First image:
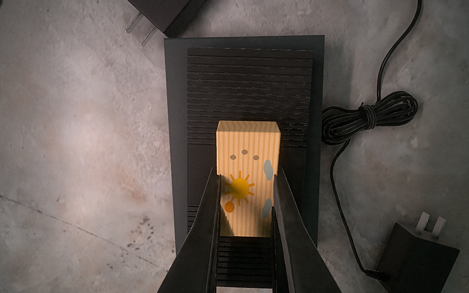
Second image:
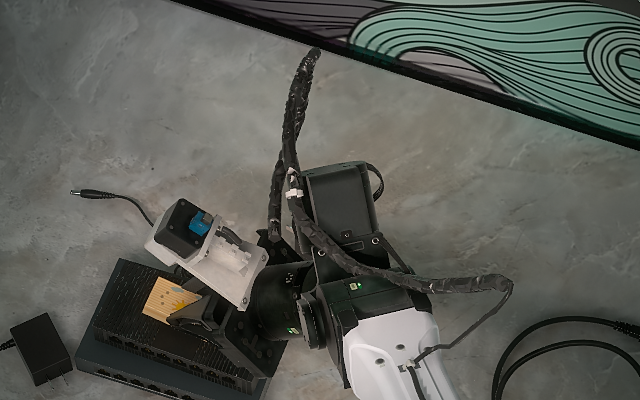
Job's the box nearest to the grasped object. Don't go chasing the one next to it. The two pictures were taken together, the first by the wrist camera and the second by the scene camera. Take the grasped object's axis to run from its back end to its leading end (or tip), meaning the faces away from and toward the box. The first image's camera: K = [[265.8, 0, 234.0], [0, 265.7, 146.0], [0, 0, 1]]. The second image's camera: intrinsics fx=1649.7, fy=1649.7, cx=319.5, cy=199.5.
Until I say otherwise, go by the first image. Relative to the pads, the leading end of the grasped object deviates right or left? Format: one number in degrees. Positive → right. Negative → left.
0
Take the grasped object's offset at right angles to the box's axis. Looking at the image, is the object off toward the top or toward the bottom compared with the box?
It's off toward the top of the image.
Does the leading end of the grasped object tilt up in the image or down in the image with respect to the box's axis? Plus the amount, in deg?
Up, 14 degrees
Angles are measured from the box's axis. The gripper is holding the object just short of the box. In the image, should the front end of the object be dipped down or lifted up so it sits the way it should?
down
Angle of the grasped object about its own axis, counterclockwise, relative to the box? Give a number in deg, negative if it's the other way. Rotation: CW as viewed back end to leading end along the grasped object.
1
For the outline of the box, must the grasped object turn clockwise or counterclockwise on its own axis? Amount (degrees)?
Clockwise, 1 degree
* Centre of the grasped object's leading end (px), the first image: [246, 172]
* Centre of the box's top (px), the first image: [245, 177]
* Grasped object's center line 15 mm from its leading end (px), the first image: [246, 187]
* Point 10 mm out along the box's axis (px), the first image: [245, 182]
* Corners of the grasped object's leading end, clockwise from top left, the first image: [219, 120], [276, 121], [269, 217], [220, 216]
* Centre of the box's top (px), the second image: [187, 319]
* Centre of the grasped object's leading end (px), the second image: [181, 313]
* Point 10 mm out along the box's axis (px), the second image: [186, 313]
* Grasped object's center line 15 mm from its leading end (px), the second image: [184, 306]
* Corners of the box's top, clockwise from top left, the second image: [125, 259], [282, 313], [251, 382], [91, 325]
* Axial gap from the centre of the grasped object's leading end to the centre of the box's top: 0.81 cm
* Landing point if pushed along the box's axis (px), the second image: [181, 317]
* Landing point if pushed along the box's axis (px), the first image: [245, 168]
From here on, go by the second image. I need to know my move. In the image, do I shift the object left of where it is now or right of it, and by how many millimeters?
Right of it, 4.3 mm
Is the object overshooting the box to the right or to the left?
left
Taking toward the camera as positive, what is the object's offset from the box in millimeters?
-2.3 mm
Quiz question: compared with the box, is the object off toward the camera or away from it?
Away from it
